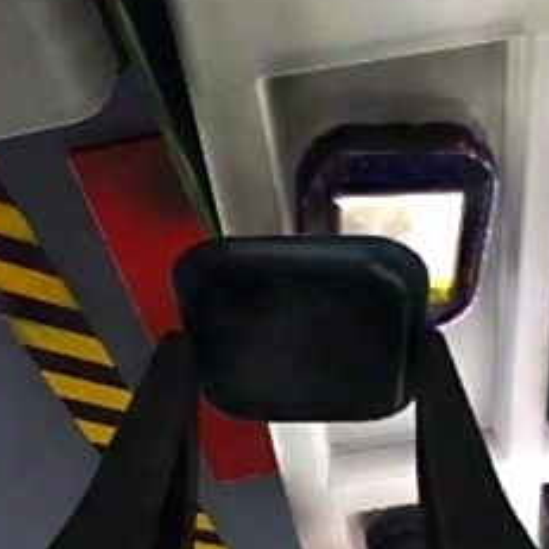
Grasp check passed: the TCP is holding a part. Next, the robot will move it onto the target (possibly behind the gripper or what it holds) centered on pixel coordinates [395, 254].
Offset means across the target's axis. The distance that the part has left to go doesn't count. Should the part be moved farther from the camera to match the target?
Yes
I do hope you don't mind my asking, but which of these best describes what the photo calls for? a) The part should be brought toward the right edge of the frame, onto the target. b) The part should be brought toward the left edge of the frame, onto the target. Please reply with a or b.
a
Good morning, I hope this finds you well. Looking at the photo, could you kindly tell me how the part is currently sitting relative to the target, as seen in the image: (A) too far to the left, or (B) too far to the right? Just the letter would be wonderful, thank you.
A
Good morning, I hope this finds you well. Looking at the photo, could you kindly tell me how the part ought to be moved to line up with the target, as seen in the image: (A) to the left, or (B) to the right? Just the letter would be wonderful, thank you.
B
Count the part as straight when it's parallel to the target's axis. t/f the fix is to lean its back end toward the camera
true
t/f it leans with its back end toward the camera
false
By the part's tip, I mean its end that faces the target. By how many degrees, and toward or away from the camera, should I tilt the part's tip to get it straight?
7 degrees, away from the camera.
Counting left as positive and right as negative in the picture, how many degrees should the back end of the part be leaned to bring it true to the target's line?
-7°
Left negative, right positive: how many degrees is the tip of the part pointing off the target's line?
7°
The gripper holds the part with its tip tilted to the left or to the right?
The tip is tilted to the right.
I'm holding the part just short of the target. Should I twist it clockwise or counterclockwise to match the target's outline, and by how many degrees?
Clockwise, 2 degrees.
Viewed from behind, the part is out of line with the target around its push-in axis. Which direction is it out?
Counterclockwise
